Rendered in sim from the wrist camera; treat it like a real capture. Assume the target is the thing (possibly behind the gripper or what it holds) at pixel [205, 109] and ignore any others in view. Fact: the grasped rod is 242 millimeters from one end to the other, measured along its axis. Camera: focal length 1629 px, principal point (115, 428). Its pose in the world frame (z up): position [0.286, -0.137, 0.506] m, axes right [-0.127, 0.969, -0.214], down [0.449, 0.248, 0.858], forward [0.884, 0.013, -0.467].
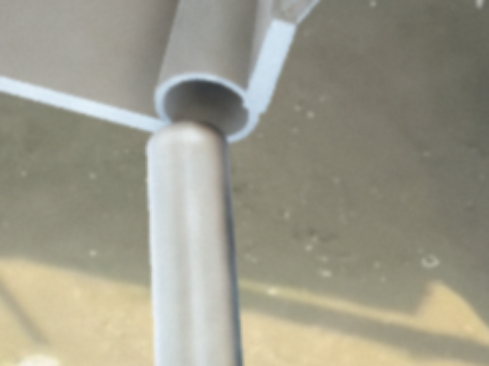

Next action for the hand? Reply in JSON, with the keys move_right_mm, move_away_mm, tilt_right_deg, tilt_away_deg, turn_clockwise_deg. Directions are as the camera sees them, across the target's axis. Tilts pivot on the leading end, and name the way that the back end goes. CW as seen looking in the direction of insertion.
{"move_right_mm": 1.6, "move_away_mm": -5.9, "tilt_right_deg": -13, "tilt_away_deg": 2, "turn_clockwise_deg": 0}

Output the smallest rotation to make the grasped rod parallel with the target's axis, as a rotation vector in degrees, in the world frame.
[13, 2, 0]

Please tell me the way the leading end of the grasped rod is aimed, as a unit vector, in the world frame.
[0.03, -0.23, -0.97]

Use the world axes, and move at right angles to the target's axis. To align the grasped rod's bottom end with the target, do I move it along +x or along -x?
-x

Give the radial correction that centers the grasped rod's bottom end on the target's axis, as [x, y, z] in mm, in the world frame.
[-5.9, 1.5, 0.0]

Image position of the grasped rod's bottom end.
(187, 145)

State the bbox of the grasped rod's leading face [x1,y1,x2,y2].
[146, 119, 228, 170]

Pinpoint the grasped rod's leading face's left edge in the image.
(147, 143)

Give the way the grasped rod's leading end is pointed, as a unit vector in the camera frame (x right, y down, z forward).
[-0.02, -0.88, 0.48]

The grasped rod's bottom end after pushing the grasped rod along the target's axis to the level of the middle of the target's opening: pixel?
(191, 128)

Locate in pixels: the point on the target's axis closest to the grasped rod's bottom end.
(201, 127)

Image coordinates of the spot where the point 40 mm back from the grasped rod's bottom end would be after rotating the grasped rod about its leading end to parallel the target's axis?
(140, 336)
